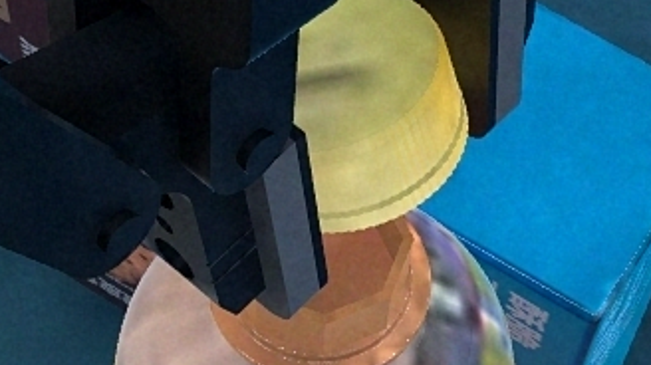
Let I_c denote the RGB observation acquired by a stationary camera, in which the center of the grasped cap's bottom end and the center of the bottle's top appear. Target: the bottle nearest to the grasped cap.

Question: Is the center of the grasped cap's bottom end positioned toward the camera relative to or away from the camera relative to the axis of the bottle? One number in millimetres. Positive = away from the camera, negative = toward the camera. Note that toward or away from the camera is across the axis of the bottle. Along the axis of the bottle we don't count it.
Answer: 3.0
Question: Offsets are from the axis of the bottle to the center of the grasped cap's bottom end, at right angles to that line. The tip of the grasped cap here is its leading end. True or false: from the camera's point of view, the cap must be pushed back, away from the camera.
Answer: False
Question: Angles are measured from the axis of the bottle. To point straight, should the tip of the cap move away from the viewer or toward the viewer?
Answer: away
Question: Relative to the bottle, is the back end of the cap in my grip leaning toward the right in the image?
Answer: No
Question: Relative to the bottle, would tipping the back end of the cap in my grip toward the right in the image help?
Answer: Yes
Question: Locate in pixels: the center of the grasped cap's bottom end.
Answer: (349, 141)
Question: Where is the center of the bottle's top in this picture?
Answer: (322, 240)
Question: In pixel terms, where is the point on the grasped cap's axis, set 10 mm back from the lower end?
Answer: (332, 86)
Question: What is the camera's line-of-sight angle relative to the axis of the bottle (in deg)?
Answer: 27.1
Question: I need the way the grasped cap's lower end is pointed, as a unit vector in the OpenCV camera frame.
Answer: [0.17, 0.62, 0.76]
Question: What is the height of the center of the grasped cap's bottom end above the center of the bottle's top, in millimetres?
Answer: 21.9
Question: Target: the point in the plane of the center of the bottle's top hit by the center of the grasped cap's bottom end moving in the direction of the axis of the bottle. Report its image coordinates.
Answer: (342, 221)
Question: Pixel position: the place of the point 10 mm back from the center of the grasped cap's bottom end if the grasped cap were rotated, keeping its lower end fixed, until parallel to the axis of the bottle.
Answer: (353, 99)
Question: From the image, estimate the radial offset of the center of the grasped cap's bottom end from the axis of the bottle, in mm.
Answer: 4.0
